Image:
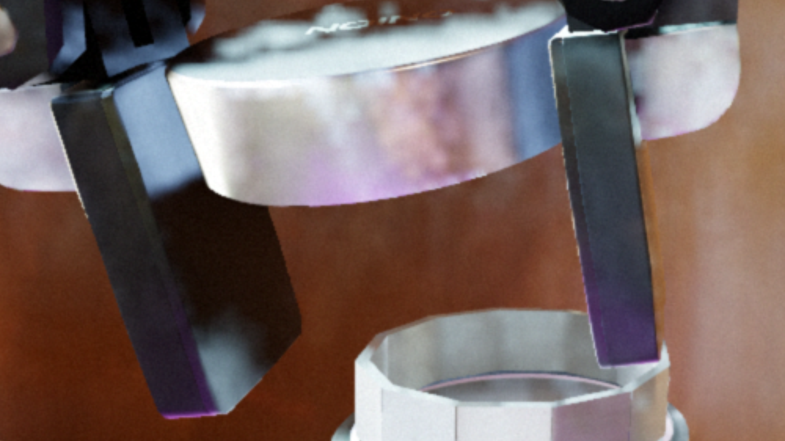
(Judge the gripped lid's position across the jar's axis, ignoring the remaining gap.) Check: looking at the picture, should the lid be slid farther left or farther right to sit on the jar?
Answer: Farther right
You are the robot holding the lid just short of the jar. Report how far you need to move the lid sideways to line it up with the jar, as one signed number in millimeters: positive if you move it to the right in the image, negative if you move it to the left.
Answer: +13 mm
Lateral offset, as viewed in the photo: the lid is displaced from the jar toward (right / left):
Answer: Left
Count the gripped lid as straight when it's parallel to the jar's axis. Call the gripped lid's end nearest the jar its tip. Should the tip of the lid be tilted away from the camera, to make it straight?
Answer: No
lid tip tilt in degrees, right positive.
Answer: 13
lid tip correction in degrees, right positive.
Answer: -13
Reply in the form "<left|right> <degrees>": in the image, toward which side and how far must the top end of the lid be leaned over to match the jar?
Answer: right 13
